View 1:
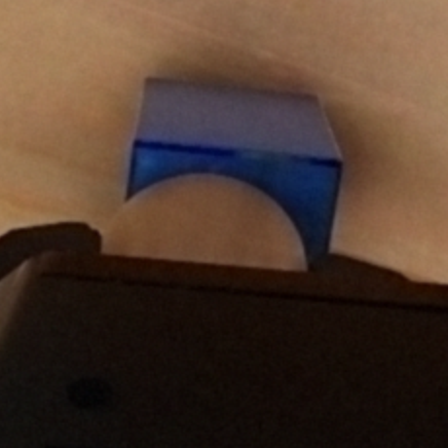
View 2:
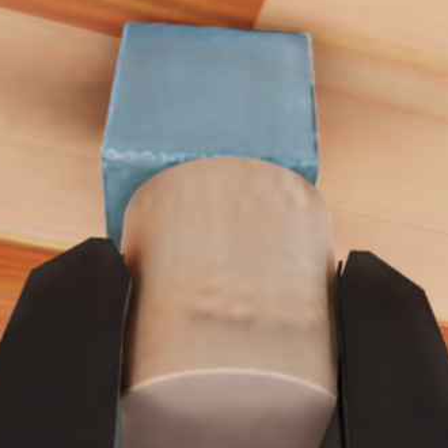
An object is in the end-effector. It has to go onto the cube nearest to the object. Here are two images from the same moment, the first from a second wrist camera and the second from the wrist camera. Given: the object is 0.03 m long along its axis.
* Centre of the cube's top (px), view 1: (225, 253)
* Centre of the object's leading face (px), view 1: (200, 271)
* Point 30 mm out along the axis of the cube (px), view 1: (230, 389)
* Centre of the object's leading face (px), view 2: (228, 221)
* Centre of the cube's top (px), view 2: (205, 229)
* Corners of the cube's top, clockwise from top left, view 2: (97, 152), (321, 165), (293, 292), (107, 283)
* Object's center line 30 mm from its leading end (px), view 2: (226, 425)
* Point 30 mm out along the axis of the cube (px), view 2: (195, 428)
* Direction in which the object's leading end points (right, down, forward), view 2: [-0.02, -0.76, 0.65]
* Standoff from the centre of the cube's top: 0.5 mm
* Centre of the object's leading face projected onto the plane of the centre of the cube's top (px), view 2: (228, 219)
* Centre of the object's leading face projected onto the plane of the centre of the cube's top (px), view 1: (200, 269)

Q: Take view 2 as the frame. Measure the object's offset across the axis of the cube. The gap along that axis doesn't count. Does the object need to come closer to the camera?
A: No.

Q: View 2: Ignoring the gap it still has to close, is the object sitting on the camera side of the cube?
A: Yes

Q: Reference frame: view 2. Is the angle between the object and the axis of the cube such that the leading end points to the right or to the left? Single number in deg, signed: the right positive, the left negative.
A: -1

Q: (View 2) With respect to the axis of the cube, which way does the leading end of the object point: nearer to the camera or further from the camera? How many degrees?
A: Nearer, 1°

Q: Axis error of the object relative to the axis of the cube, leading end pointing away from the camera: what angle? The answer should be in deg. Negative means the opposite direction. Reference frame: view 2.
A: -1

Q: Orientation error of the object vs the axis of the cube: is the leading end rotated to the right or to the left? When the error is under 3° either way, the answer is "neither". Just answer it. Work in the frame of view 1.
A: neither
